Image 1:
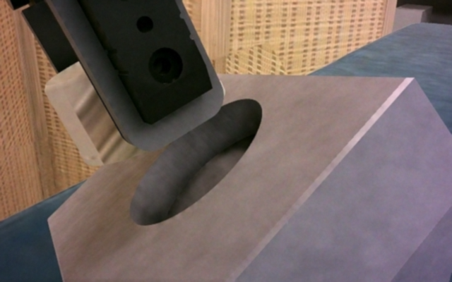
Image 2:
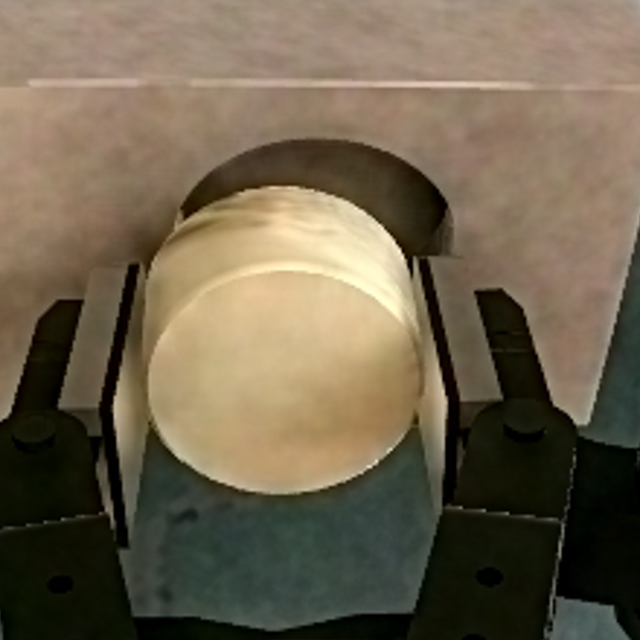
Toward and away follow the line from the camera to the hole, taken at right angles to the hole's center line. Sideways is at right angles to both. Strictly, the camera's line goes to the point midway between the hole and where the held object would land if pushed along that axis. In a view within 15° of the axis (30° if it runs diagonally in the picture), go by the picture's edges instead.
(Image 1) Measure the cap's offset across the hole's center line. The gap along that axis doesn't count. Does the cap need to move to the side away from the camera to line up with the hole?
No

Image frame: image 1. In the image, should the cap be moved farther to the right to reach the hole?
Yes

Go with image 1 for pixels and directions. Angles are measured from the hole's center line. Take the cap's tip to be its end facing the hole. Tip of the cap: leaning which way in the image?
Left

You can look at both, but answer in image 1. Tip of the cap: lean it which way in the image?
Right
